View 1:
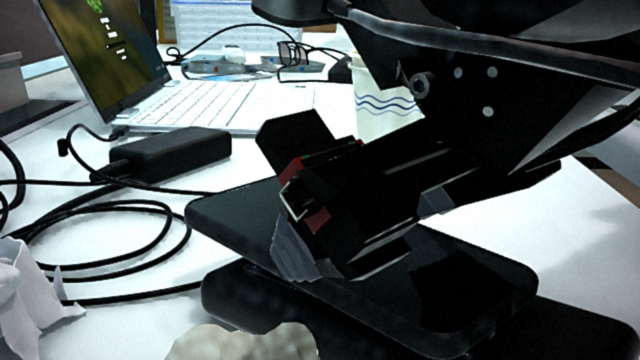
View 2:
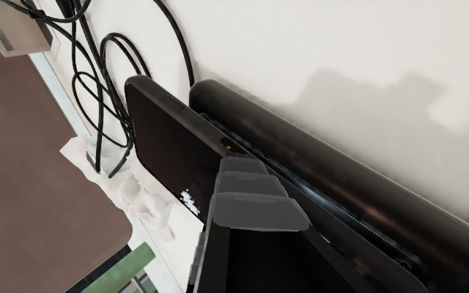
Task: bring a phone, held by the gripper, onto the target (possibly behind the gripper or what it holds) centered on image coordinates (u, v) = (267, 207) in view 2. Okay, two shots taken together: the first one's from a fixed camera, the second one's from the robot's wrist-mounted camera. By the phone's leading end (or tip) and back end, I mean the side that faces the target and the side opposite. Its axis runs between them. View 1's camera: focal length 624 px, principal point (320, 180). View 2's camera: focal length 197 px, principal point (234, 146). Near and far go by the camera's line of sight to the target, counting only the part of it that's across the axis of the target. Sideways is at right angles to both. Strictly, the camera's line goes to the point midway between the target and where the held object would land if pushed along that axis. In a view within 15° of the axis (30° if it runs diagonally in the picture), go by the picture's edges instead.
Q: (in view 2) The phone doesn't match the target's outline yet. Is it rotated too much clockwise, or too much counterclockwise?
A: It's rotated too much clockwise.

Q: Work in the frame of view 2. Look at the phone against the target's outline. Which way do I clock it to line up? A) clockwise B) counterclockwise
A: B

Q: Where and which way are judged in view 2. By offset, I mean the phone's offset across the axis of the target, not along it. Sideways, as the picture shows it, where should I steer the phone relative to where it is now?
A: Further right

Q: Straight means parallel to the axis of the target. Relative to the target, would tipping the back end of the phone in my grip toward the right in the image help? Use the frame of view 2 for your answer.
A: No

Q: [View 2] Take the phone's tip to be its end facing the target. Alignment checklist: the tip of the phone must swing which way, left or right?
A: right

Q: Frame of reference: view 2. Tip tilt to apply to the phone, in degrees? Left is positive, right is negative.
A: -3.4°
